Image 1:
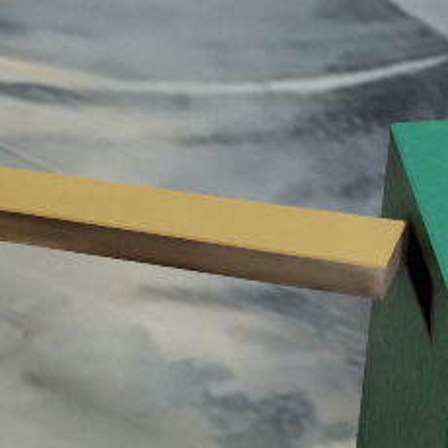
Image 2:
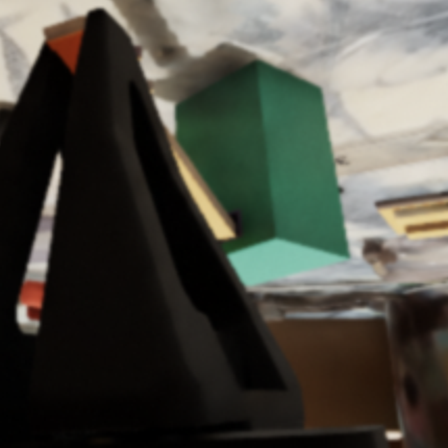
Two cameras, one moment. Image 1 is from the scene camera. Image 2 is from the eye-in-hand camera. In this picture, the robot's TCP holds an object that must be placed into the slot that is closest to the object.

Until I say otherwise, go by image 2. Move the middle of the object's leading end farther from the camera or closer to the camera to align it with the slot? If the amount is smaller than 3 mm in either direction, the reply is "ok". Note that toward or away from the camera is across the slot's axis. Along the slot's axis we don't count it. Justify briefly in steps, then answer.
Image 2: leading end at [216, 233], slot at [220, 229]
Image 1: leading end at [395, 259], slot at [420, 277]
Let g be the gap along the axis, d the offset away from image 2's camera, and s the offset downward in image 2
s ≈ 1.4 mm
In image 2 it looks 1.0 mm out along the axis: 0.74 g + 0.67 d = 1.0
In image 1 it looks 2.9 mm out along the axis: 0.97 g - 0.1 d - 0.2 s = 2.9
Solving: g = 3.1 mm, d = -1.9 mm
Answer: ok
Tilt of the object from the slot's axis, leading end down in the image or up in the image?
Down
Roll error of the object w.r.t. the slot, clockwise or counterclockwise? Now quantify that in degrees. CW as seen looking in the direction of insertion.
Counterclockwise, 3°
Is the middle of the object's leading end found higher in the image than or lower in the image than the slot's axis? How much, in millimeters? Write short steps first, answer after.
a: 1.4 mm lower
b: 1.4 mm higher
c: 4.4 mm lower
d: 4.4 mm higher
Leading end at [216, 233], slot at [220, 229]
Gap along the axis ≈ 3.1 mm
Pushed straight in, it lands at [224, 235]
Its miss has a component of 4.9 px down in the image
Scale that way ≈ 3.55 px/mm
Offset = 4.9 / 3.55 = 1.4 mm
Answer: a
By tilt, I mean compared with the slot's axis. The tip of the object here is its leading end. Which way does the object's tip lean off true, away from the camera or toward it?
Away
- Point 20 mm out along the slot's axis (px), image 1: [257, 288]
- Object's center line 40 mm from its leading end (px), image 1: [81, 217]
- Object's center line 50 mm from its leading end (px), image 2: [148, 145]
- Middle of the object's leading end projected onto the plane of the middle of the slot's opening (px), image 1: [419, 258]
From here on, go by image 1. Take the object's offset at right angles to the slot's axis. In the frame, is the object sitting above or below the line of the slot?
Above
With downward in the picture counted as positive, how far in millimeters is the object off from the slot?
-2.3 mm
